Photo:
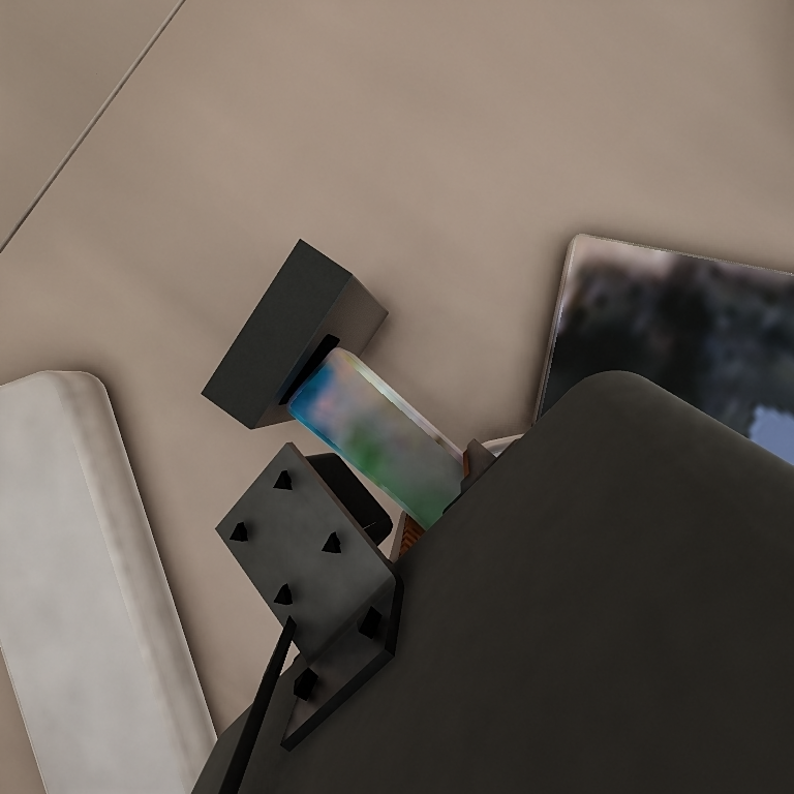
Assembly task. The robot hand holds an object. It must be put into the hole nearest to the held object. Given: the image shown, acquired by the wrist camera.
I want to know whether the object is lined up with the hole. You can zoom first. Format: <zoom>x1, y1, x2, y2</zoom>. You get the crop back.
<zoom>170, 240, 510, 580</zoom>
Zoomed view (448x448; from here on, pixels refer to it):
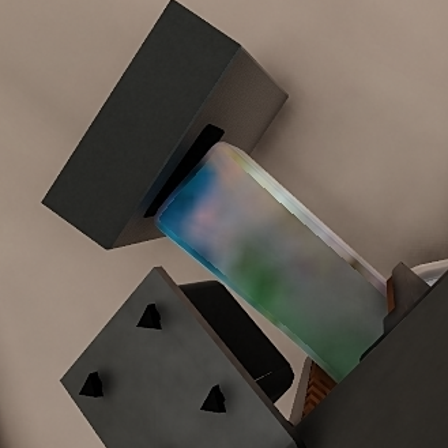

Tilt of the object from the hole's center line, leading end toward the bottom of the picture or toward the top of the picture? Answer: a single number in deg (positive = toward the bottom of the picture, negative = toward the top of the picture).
-6

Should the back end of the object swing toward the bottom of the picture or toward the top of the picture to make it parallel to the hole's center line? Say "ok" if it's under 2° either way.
up

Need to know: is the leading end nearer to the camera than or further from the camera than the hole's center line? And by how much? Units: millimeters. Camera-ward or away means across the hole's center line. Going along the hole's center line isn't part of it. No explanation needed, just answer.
1.9 mm further

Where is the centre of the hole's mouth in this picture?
x=186, y=171

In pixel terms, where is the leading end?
x=193, y=178

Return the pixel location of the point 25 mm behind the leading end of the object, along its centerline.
x=257, y=234

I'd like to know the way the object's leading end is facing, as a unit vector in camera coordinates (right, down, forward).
[-0.76, -0.65, 0.08]

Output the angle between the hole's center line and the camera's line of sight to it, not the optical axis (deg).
75

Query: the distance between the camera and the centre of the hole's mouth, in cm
18.9 cm

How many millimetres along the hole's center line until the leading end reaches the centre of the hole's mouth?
2.3 mm

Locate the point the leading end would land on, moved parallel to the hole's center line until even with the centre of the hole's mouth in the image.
x=186, y=174
